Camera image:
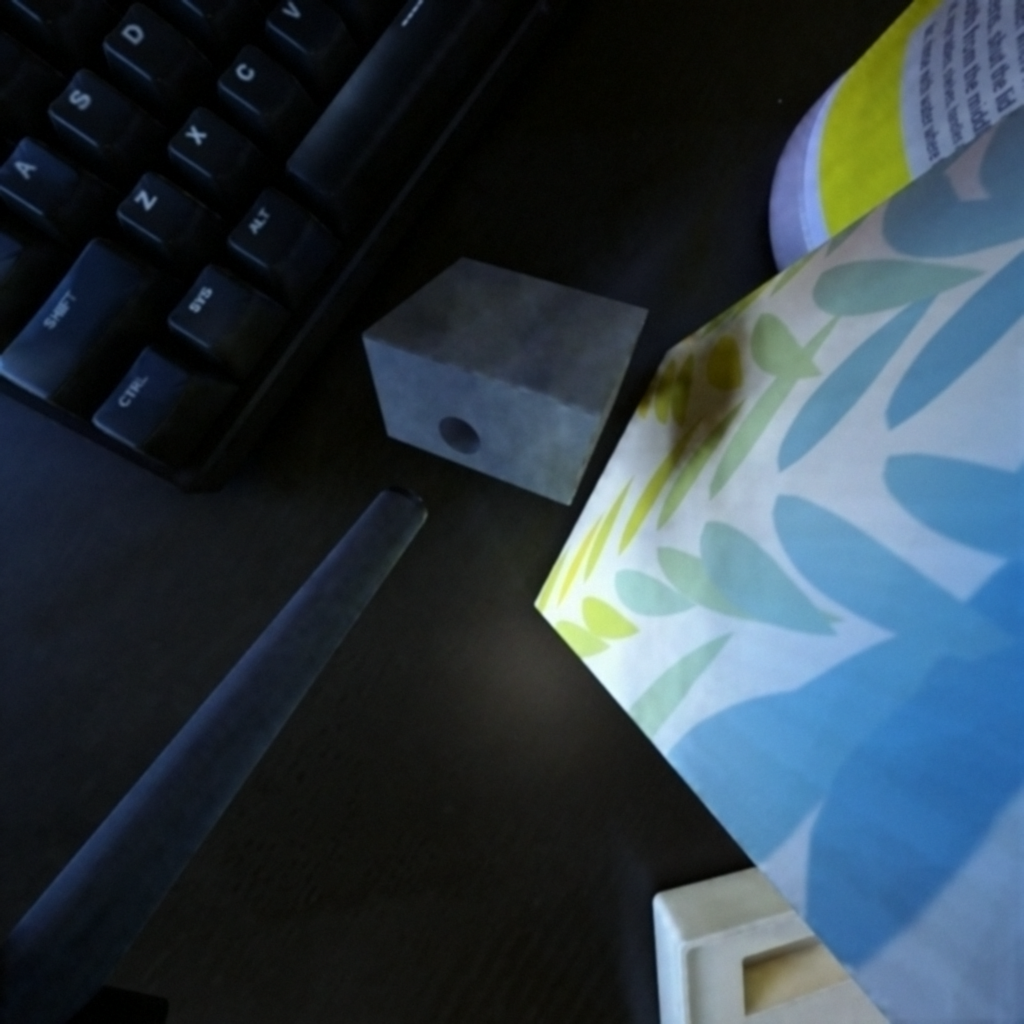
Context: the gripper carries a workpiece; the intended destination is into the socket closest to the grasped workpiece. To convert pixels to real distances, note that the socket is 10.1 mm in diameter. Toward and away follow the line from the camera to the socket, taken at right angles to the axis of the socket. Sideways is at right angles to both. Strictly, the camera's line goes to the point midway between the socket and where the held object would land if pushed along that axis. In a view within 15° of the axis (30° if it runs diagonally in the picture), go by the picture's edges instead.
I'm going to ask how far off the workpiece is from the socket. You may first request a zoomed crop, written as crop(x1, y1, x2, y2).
crop(210, 410, 570, 770)
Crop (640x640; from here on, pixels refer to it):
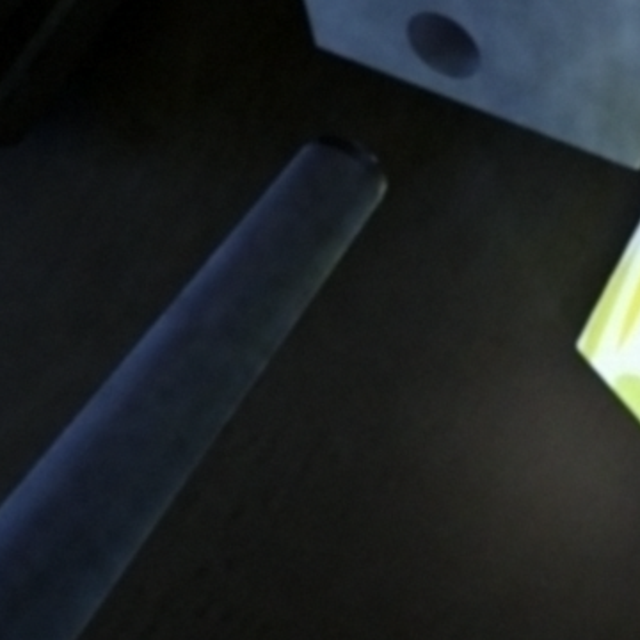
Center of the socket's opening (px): (443, 46)
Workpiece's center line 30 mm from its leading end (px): (139, 440)
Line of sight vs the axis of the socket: 51°
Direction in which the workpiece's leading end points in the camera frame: [0.36, -0.71, 0.61]
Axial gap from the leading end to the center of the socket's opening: 21 mm
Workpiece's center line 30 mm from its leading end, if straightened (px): (137, 441)
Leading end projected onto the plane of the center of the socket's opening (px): (458, 23)

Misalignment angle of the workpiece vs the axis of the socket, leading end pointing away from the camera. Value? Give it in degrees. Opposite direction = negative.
+4

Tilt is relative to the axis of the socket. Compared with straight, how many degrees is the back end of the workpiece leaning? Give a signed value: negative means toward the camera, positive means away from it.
-4°

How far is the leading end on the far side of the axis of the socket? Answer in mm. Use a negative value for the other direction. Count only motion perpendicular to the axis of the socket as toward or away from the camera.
-5
